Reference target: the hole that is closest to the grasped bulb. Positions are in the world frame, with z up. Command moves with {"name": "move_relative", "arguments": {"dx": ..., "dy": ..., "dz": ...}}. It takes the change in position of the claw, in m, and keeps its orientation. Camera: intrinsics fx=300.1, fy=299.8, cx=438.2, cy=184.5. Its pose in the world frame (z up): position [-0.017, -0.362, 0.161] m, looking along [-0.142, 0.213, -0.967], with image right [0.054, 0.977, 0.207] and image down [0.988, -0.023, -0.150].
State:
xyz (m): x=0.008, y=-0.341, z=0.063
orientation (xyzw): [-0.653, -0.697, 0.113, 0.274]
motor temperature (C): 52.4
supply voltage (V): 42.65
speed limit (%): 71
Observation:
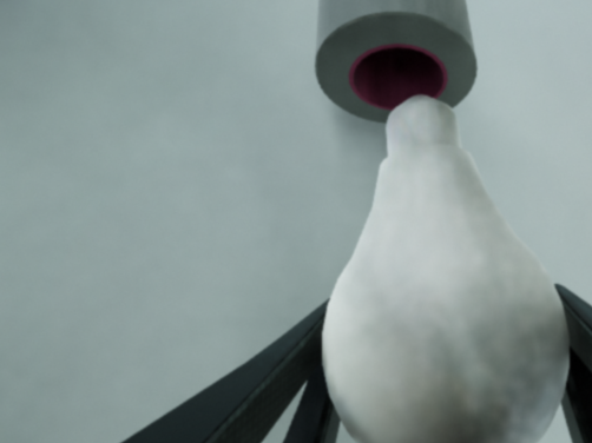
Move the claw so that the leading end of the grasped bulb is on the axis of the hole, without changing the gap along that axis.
{"name": "move_relative", "arguments": {"dx": 0.001, "dy": -0.006, "dz": -0.005}}

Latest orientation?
[-0.653, -0.697, 0.113, 0.274]
